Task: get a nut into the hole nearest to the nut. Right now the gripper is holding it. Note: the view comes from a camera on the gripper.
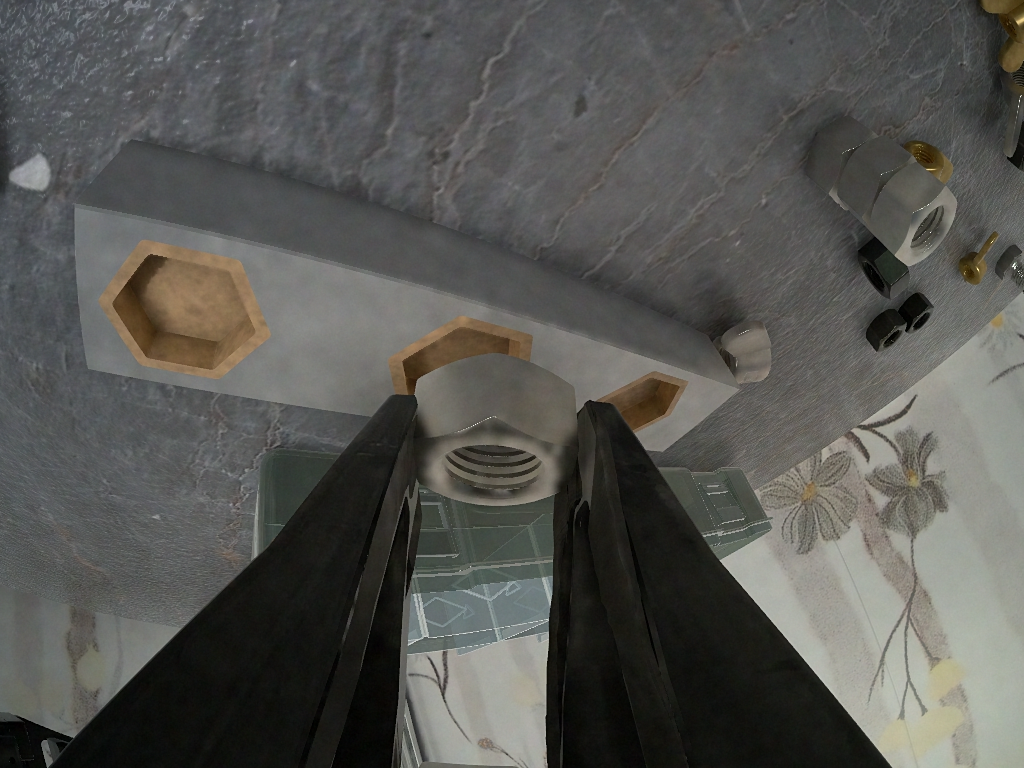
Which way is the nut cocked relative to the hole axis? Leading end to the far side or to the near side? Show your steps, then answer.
If it were straight, the nut would be seen about 56° from end-on
It's seen about 54° from end-on
Its rear end leans 56 - 54 = 2° to the near side, so its leading end points to the far side
=> far side
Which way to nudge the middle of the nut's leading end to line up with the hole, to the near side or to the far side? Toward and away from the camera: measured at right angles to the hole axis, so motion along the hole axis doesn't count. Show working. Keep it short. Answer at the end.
Leading end at [495, 402], hole at [462, 373]
Gap along the axis ≈ 21.3 mm
Pushed straight in, it lands at [469, 312]
Its miss has a component of 57.5 px to the near side
Scale that way ≈ 3.29 px/mm
Offset = 57.5 / 3.29 = 17.5 mm
=> far side
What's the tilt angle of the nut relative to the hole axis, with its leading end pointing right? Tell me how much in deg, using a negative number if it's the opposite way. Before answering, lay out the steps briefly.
Leading end at [495, 402]
10 mm back along its center line: [492, 457]
If it were straight, that would be at [510, 456]
The difference has a component of 18.3 px left
At about 6.76 px/mm, that's 18.3 / 6.76 = 2.7 mm
Its rear end leans asin(2.7 / 10) = 16° that way, so its leading end points right
=> 16
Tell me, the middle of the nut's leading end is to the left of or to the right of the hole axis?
right
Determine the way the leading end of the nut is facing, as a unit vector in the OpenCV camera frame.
[0.02, -0.79, 0.62]
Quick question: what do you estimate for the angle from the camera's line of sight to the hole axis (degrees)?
52°
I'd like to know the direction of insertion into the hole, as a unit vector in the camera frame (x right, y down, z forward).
[-0.25, -0.77, 0.58]
